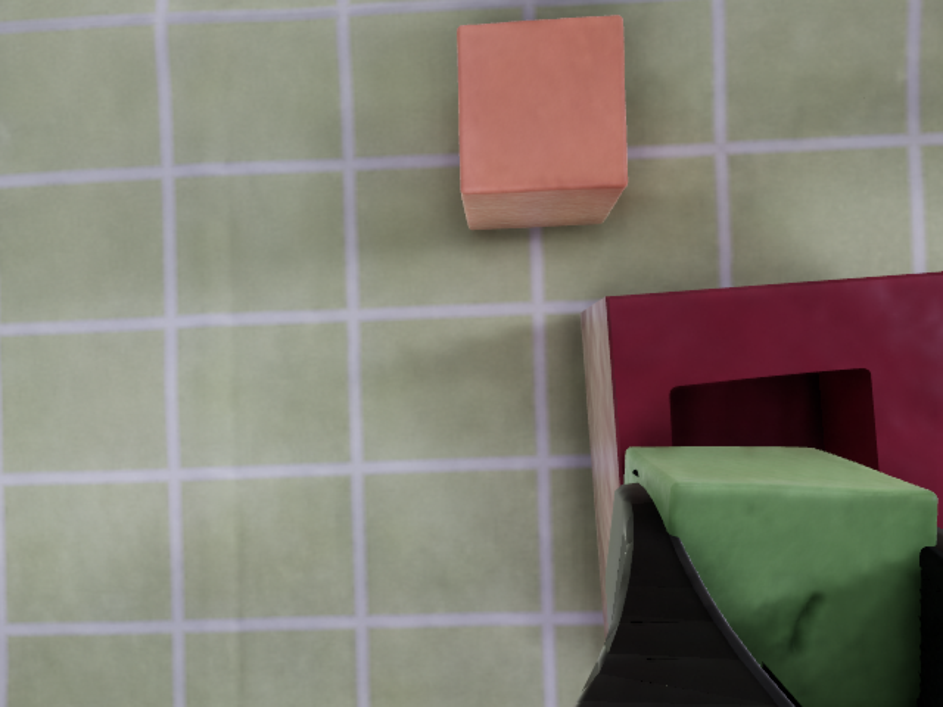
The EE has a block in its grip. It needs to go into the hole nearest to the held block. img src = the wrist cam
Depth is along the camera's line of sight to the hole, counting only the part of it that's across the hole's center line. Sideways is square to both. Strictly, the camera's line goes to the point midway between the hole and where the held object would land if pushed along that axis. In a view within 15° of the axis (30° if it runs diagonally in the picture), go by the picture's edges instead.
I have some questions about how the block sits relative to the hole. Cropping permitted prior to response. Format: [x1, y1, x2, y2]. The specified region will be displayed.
[340, 157, 890, 707]
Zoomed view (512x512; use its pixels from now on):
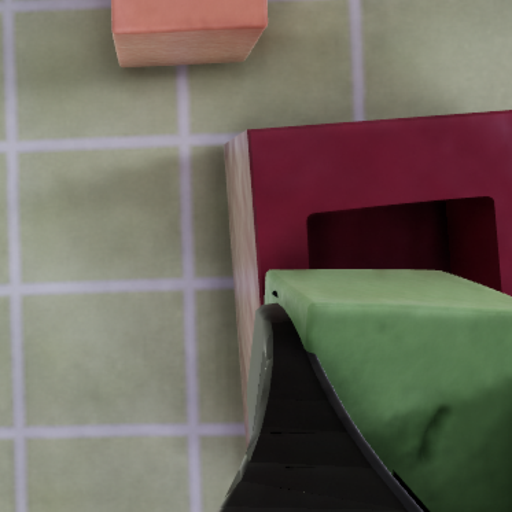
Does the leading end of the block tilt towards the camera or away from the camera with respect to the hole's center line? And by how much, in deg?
0°
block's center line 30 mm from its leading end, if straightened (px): [418, 408]
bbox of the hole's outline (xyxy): [303, 195, 509, 394]
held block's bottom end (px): [351, 356]
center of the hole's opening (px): [405, 295]
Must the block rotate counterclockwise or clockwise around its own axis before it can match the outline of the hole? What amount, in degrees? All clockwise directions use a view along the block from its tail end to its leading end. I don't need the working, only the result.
counterclockwise, 6°
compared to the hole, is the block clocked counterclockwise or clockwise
clockwise
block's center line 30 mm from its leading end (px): [418, 408]
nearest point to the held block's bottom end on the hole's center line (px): [415, 299]
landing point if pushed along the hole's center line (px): [344, 350]
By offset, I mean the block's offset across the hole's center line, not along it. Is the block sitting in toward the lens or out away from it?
in
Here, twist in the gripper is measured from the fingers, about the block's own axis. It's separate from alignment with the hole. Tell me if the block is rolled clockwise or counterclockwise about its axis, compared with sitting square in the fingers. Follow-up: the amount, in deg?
clockwise, 1°
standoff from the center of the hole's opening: 4.8 mm
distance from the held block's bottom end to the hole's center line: 16.7 mm
